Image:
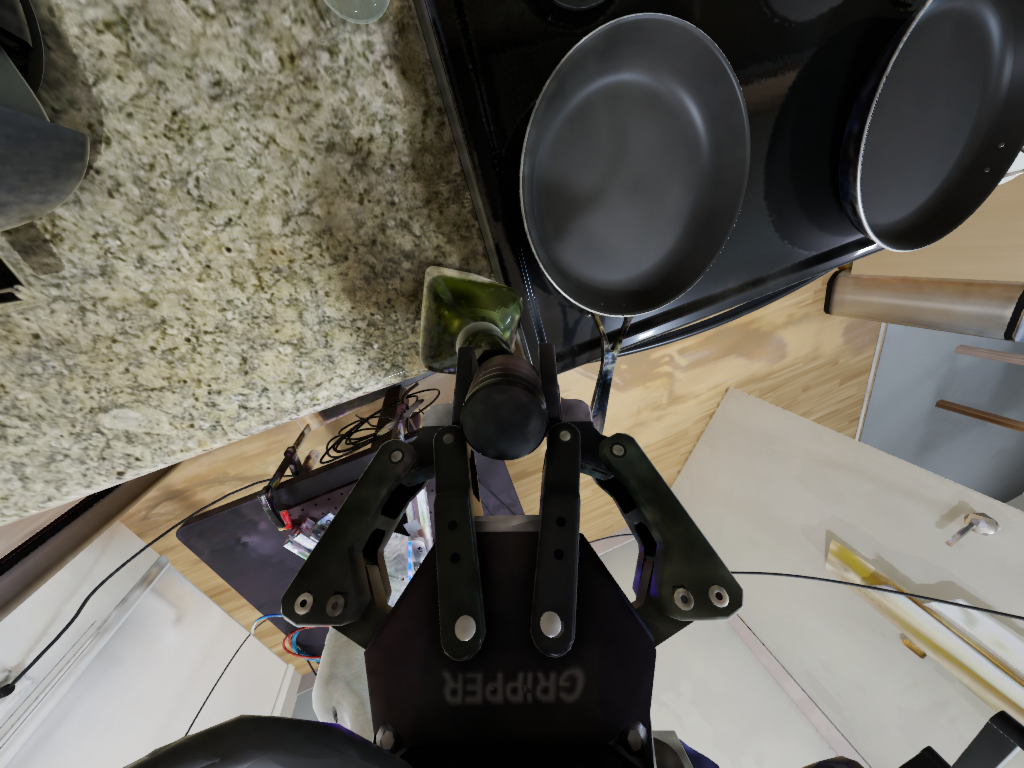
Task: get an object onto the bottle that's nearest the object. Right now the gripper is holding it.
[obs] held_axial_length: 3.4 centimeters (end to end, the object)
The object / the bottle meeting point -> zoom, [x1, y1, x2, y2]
[440, 330, 560, 450]
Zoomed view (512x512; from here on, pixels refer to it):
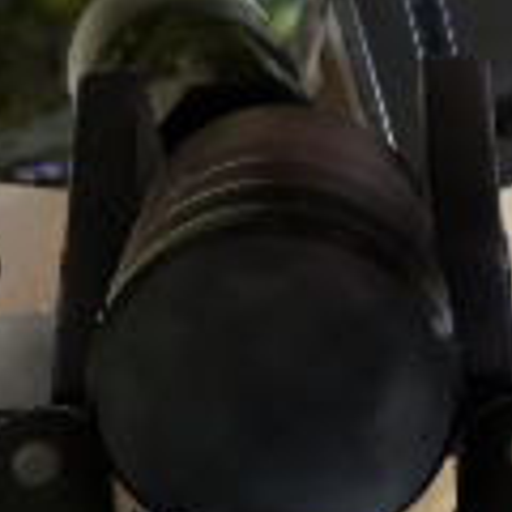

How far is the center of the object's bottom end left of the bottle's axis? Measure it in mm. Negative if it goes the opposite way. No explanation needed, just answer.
0

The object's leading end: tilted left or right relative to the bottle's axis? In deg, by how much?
15° right

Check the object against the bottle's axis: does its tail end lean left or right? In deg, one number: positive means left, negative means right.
15

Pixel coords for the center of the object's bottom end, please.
(286, 246)

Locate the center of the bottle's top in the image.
(241, 175)

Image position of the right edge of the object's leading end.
(435, 246)

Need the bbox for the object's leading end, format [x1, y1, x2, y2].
[139, 104, 435, 378]

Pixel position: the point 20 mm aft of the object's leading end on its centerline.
(280, 327)

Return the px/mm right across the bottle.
8.2

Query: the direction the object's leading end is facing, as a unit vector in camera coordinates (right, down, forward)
[0.01, -0.36, 0.93]

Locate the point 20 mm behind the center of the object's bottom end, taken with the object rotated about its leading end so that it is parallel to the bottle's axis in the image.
(338, 329)
